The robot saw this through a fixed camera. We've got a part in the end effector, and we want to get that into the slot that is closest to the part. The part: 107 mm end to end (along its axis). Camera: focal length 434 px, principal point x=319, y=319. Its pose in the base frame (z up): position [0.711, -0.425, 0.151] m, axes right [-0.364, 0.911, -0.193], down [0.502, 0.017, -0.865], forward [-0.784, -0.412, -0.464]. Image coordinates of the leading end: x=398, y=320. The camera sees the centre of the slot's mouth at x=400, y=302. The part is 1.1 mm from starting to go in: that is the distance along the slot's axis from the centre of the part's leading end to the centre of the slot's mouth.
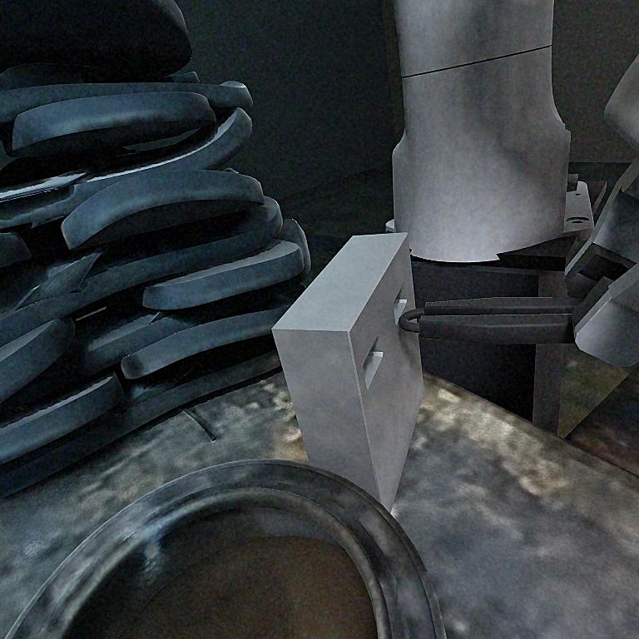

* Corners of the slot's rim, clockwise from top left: x=404, y=280, x=406, y=301, x=395, y=326, x=392, y=303
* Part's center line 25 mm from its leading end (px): x=464, y=320
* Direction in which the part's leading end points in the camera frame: [-0.91, 0.00, 0.42]
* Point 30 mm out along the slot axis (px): x=477, y=302
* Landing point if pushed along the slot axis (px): x=395, y=320
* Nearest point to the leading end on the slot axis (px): x=403, y=302
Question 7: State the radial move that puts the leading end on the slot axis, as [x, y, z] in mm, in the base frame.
[-9.9, 0.0, 2.5]
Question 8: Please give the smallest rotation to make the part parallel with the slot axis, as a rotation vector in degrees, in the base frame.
[-1, 0, 0]
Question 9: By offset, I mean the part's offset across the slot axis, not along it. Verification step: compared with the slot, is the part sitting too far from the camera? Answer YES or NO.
NO
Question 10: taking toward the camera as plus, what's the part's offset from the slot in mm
+7.4 mm
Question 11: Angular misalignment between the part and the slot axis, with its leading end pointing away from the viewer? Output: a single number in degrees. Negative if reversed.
0.7
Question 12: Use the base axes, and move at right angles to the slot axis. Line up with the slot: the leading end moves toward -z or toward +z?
+z
